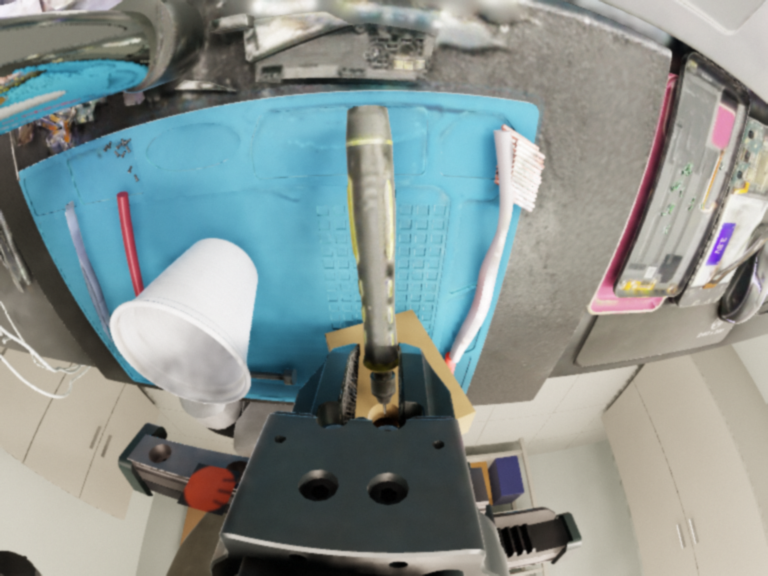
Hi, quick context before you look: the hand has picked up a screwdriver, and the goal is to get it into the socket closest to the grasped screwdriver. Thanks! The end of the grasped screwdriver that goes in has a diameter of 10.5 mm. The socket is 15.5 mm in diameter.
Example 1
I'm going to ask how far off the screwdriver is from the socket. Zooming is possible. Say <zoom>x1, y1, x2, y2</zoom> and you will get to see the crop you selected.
<zoom>330, 330, 460, 460</zoom>
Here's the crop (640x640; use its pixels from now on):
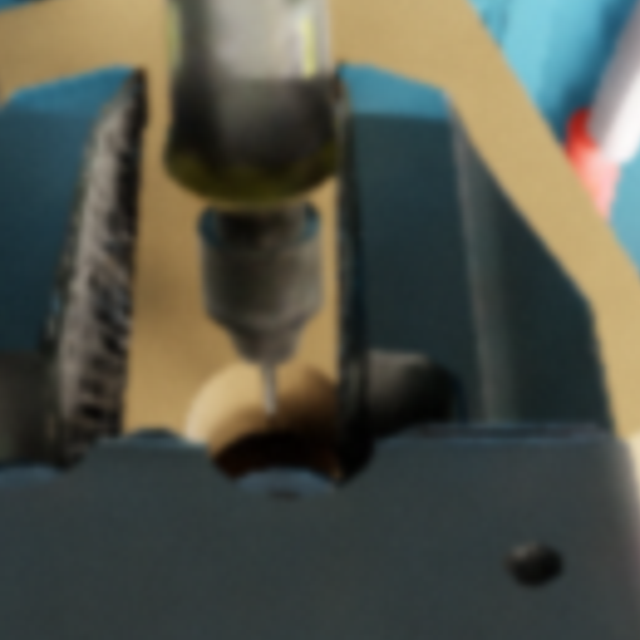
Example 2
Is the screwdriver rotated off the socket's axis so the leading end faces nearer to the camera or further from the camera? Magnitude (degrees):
nearer, 22°
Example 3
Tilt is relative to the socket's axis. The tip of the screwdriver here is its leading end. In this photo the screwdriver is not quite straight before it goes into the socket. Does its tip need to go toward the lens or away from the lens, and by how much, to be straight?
Away from the lens, 22°
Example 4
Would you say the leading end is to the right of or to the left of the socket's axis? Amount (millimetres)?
right, 0.2 mm
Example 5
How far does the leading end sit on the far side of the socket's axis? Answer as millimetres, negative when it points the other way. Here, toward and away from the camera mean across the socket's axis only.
-0.2
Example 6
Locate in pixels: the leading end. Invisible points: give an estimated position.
(271, 412)
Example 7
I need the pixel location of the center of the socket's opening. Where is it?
(270, 428)
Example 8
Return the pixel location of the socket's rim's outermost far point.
(266, 357)
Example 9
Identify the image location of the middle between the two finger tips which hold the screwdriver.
(258, 88)
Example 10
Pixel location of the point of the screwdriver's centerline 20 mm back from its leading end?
(259, 231)
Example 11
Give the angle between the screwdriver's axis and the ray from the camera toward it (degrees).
50°
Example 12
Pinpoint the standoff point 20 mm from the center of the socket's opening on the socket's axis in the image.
(264, 318)
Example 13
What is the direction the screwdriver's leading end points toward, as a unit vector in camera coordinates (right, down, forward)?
[0.05, 0.95, 0.31]
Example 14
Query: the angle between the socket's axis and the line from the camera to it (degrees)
27°
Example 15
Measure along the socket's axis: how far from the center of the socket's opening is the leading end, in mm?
3.6 mm
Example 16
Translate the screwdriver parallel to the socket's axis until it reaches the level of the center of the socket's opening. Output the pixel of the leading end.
(272, 430)
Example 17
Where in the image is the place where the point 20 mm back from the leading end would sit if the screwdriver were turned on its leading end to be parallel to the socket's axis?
(265, 297)
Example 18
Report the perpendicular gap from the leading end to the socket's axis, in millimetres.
0.2 mm
